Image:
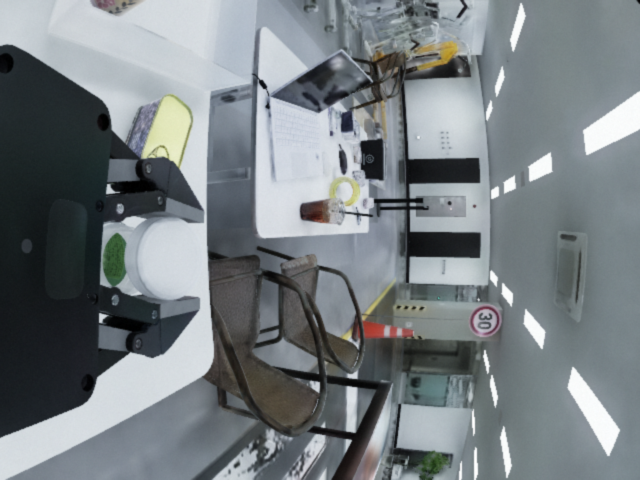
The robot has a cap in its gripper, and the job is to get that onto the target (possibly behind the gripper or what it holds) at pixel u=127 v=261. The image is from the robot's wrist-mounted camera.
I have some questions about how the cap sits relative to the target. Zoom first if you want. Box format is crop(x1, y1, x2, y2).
crop(70, 190, 240, 360)
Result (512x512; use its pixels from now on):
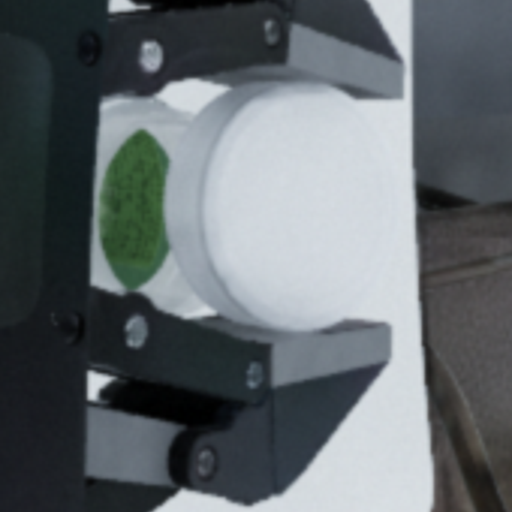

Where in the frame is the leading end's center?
x=269, y=204

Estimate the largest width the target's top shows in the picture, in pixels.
210

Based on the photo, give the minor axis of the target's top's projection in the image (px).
161

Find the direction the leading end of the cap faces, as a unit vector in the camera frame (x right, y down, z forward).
[-0.87, 0.00, 0.49]

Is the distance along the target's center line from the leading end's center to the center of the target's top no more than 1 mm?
no

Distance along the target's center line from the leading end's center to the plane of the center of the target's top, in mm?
18 mm

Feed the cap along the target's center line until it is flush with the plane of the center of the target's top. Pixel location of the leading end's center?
x=204, y=199

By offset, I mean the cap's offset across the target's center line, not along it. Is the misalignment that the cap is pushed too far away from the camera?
Yes

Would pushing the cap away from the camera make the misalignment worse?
Yes

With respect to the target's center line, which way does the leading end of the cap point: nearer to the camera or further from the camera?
further

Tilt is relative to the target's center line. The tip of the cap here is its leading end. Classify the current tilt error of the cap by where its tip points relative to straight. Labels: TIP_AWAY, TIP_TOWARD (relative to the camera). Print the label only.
TIP_AWAY

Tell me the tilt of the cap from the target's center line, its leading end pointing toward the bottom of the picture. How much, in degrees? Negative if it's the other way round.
0
